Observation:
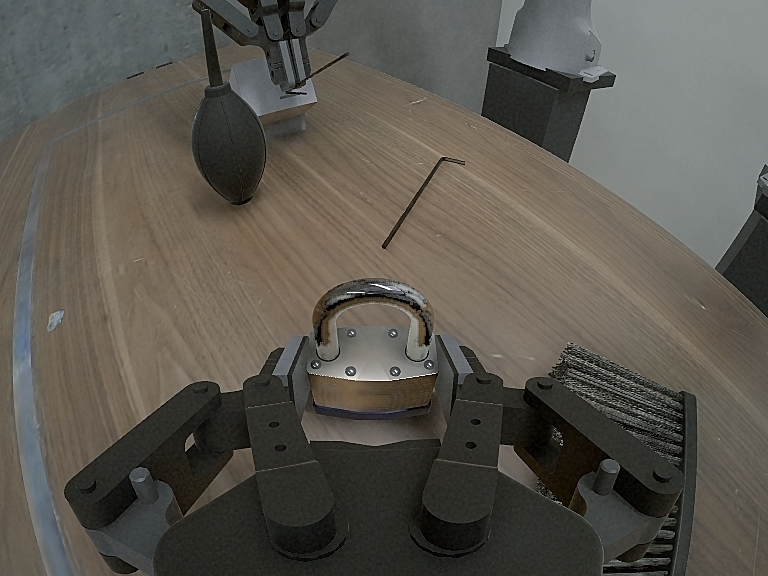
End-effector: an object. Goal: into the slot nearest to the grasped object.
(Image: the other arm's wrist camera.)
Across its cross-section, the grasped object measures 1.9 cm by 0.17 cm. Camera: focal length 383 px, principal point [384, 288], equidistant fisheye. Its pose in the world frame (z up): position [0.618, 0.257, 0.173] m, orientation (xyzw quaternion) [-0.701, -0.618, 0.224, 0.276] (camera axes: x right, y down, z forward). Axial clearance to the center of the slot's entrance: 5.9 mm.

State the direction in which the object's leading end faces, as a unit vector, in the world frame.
[-0.80, -0.40, -0.45]
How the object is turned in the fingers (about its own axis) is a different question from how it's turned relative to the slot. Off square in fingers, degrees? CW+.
+15°
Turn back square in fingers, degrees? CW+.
-15°
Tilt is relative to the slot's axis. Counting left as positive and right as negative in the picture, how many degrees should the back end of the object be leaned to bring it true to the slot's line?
6°
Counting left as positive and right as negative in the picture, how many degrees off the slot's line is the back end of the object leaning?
-6°
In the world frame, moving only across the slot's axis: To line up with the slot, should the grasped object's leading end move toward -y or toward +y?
-y
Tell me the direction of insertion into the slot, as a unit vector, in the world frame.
[-0.78, -0.32, -0.54]
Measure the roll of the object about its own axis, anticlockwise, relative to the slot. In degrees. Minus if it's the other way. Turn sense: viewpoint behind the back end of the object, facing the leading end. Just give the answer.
-15
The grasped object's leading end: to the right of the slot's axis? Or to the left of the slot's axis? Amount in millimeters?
3 mm right
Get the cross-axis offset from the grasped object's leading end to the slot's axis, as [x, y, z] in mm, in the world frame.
[0.8, -2.6, 0.4]
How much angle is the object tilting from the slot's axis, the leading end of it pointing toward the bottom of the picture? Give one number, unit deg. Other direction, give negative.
-4
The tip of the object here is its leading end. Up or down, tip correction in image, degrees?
Down 4°
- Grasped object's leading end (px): [295, 93]
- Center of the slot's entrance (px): [290, 95]
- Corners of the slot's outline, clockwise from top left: [279, 96], [301, 91], [301, 94], [280, 99]
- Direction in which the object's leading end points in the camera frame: [-0.52, -0.26, 0.81]
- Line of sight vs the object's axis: 22°
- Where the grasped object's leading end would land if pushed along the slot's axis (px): [293, 95]
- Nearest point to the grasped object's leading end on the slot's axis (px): [292, 93]
